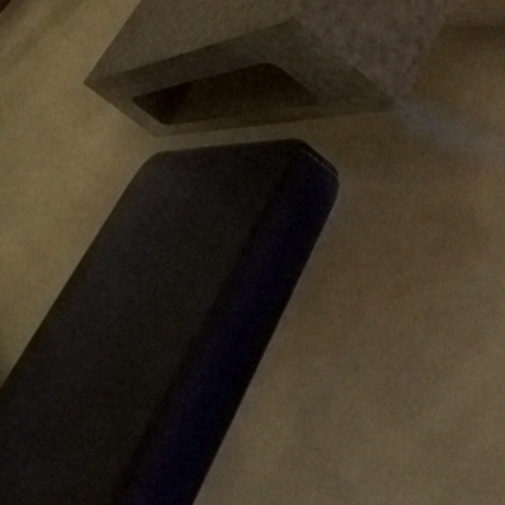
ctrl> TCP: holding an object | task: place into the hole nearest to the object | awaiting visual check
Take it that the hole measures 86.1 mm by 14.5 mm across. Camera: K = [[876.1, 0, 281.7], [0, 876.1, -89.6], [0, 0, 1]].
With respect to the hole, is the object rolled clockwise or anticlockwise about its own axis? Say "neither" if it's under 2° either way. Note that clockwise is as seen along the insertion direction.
neither
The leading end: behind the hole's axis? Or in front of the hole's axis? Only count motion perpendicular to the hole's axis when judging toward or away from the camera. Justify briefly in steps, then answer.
Leading end at [235, 154], hole at [208, 99]
Gap along the axis ≈ 8.8 mm
Pushed straight in, it lands at [253, 121]
Its miss has a component of 4.1 px toward the viewer
Scale that way ≈ 1.28 px/mm
Offset = 4.1 / 1.28 = 3.2 mm
So: in front
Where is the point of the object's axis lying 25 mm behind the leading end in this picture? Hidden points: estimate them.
[179, 254]
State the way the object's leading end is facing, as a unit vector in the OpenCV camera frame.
[0.46, -0.73, 0.51]
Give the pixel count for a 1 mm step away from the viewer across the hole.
1.3
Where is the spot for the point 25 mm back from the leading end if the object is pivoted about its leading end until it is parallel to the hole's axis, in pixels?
[178, 254]
